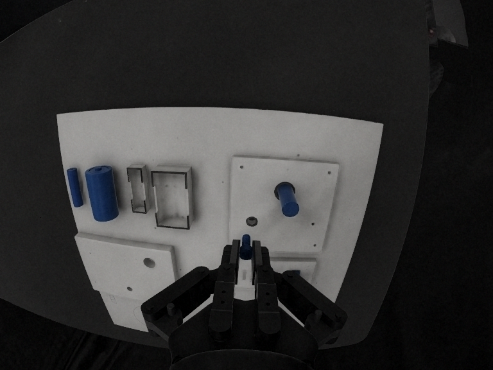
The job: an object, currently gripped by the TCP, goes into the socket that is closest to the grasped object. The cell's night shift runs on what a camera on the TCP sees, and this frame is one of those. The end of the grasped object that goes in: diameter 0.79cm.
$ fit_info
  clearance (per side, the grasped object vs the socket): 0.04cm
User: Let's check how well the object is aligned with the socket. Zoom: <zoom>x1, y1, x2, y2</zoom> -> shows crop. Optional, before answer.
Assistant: <zoom>200, 190, 300, 290</zoom>
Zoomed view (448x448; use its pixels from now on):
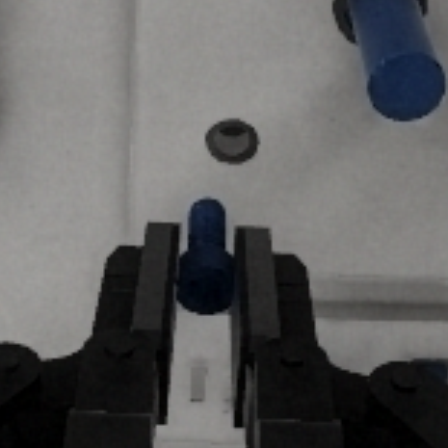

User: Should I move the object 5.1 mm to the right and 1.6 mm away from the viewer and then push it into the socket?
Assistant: Yes. It's already straight, so go ahead.

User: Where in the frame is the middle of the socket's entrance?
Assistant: (232, 141)

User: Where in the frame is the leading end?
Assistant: (207, 213)

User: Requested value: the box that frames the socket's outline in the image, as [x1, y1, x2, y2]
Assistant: [214, 126, 250, 157]

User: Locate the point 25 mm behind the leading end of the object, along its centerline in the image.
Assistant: (206, 283)

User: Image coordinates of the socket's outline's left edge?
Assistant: (214, 141)

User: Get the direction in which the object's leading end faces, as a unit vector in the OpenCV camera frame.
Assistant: [0.01, -0.37, 0.93]

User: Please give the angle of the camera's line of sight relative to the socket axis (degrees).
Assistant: 30°

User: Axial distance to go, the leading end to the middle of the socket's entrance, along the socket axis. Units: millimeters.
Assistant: 33.9 mm

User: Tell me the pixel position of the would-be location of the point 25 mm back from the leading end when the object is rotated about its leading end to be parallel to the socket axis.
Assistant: (204, 283)

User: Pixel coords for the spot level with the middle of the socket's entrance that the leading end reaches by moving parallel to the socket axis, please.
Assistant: (211, 135)

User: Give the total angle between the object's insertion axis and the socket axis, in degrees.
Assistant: 1°
